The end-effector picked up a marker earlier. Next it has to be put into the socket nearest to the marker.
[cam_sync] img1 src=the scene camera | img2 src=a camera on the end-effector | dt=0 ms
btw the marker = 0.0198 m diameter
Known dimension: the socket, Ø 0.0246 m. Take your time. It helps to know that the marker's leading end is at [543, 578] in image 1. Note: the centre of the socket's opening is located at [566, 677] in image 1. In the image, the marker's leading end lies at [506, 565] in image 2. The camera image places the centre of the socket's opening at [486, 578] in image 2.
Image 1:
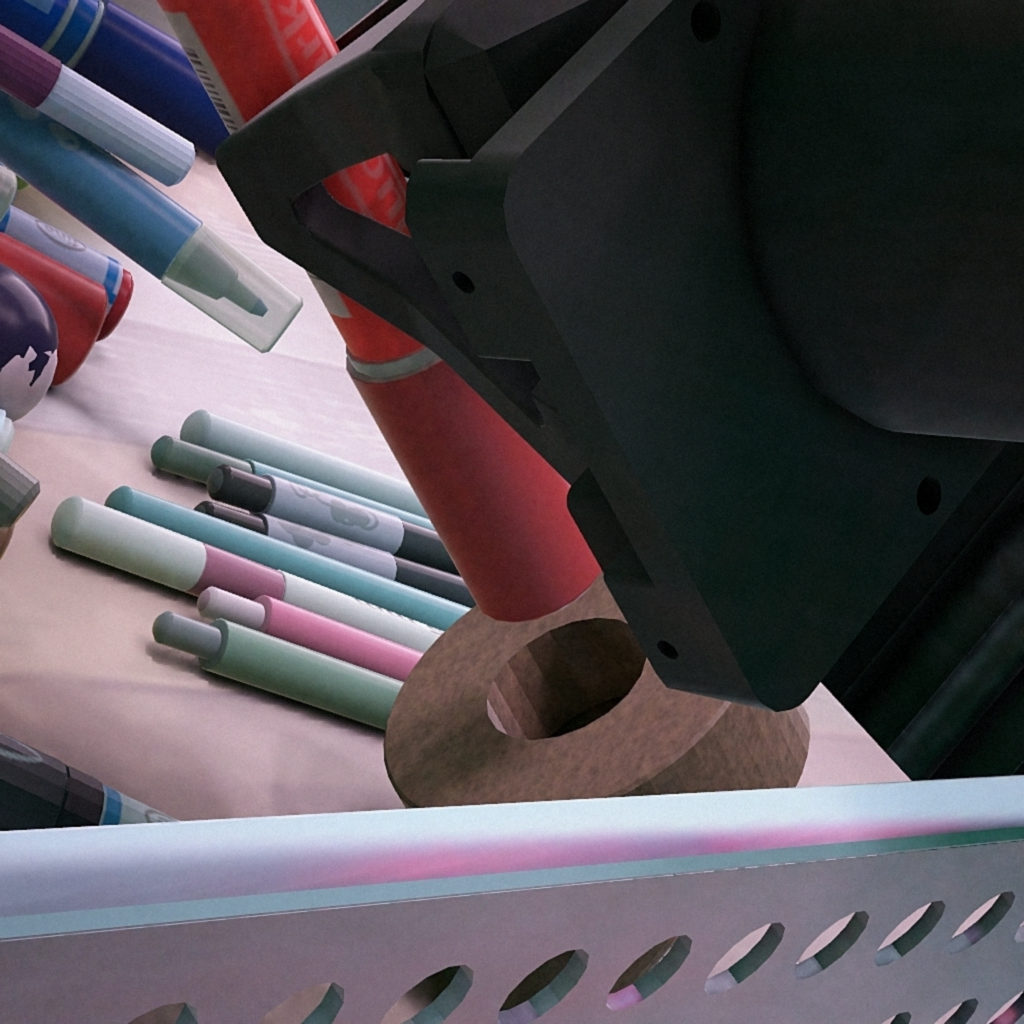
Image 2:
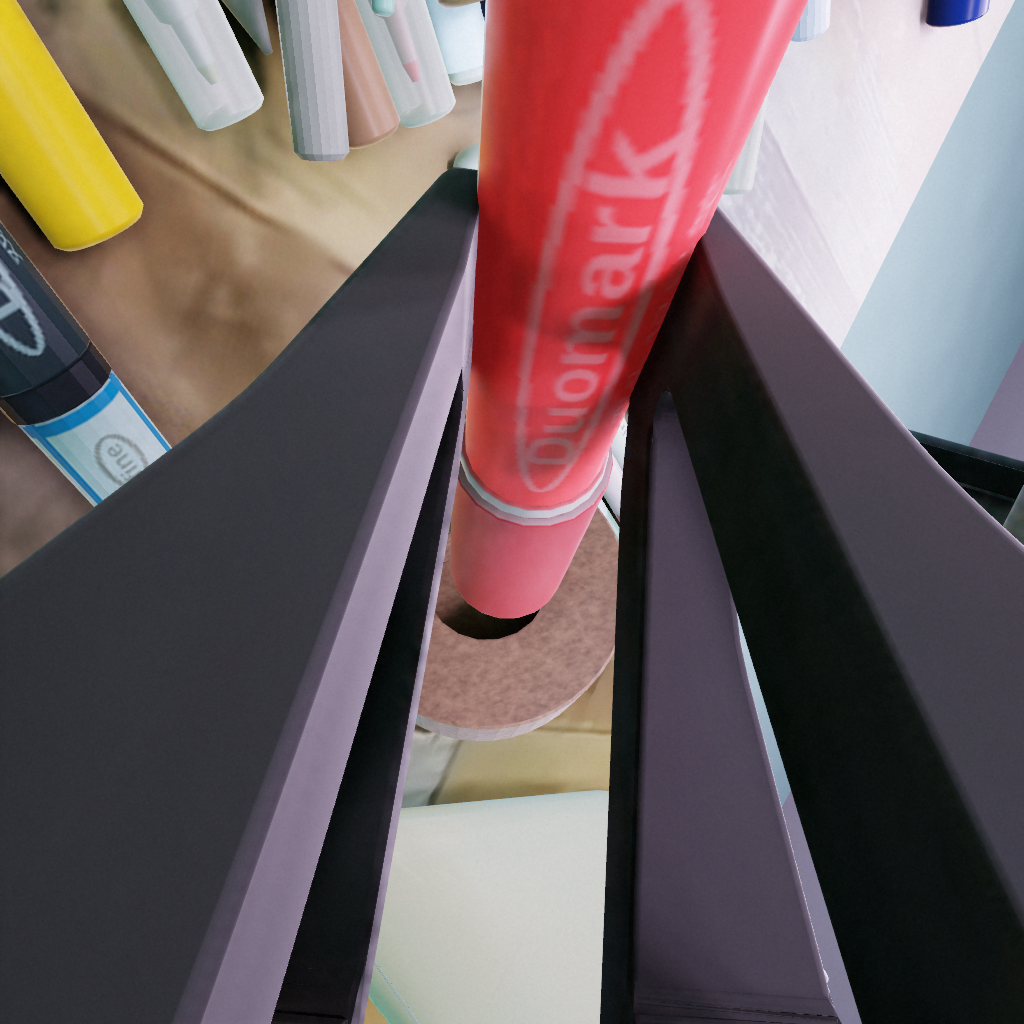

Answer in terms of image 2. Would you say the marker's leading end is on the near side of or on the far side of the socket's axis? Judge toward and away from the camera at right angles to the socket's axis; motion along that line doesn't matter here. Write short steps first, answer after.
Image 2: leading end at [506, 565], socket at [486, 578]
Image 1: leading end at [543, 578], socket at [566, 677]
Let g be the gap along the axis, d the offset away from image 2's camera, and s the offset to the right in image 2
s ≈ 3.2 mm
In image 2 it looks 3.0 mm out along the axis: 0.31 g + 0.95 d - 0.03 s = 3.0
In image 1 it looks 13.6 mm out along the axis: 0.81 g + 0.52 d + 0.27 s = 13.6
Solving: g = 17.2 mm, d = -2.4 mm
=> near side

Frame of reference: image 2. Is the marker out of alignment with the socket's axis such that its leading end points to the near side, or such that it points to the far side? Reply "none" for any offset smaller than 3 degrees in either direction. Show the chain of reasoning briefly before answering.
Leading end at [506, 565]
50 mm back along its center line: [539, 424]
If it were straight, that would be at [540, 421]
The difference has a component of 3.4 px to the near side
At about 7.57 px/mm, that's 3.4 / 7.57 = 0.4 mm
Its back end leans asin(0.4 / 50) = 0° that way
=> none
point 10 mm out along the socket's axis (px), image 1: [538, 626]
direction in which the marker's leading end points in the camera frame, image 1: [0.40, 0.74, 0.54]
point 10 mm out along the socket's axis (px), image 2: [489, 562]
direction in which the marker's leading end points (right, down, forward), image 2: [-0.08, 0.39, 0.92]
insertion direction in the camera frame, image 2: [-0.08, 0.40, 0.91]
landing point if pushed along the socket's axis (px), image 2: [499, 593]
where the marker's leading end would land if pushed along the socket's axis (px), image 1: [591, 666]
